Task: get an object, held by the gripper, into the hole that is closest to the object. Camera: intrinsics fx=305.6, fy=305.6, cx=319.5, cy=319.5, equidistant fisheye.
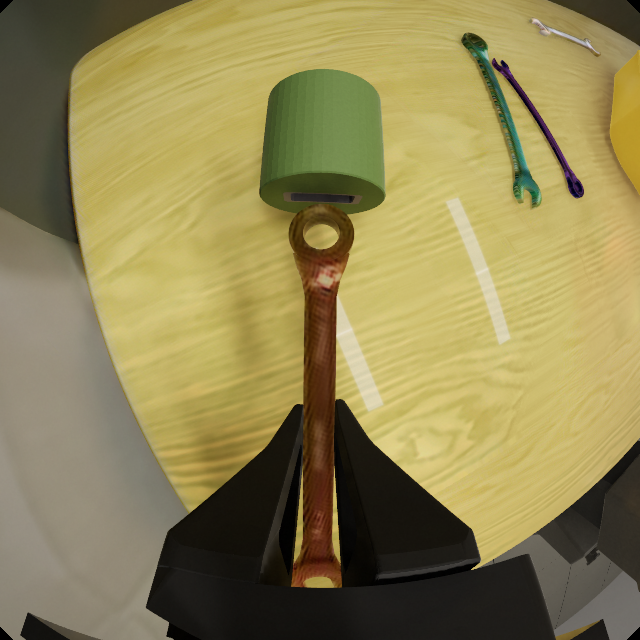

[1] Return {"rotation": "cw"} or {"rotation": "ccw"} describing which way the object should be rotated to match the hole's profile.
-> {"rotation": "cw"}

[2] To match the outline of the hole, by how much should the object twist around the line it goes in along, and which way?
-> Clockwise, 4°.

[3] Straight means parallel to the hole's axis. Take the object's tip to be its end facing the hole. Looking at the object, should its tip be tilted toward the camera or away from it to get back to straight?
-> toward

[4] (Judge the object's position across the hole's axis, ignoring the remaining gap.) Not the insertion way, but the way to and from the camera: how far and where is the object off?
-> 3.8 mm too close to the camera

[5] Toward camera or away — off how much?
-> 3.8 mm toward the camera.

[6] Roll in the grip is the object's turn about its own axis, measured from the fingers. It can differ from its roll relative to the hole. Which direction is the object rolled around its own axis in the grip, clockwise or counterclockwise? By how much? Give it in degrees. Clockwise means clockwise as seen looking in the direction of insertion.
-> Counterclockwise, 1°

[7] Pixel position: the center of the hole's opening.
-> (322, 198)

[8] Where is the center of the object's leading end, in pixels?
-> (321, 207)

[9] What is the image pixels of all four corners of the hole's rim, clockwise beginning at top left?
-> (290, 193), (355, 195), (351, 203), (291, 200)

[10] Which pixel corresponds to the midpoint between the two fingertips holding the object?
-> (319, 413)

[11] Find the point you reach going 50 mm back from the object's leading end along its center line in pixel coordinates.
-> (320, 323)

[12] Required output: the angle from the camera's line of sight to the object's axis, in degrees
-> 63°

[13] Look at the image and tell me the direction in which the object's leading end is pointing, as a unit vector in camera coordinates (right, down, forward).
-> [0.01, -1.00, 0.10]

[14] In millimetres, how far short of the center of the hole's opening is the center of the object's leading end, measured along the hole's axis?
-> 5.7 mm

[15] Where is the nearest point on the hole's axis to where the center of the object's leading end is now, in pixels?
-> (322, 209)

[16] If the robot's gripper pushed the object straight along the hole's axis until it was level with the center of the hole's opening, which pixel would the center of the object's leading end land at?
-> (322, 195)
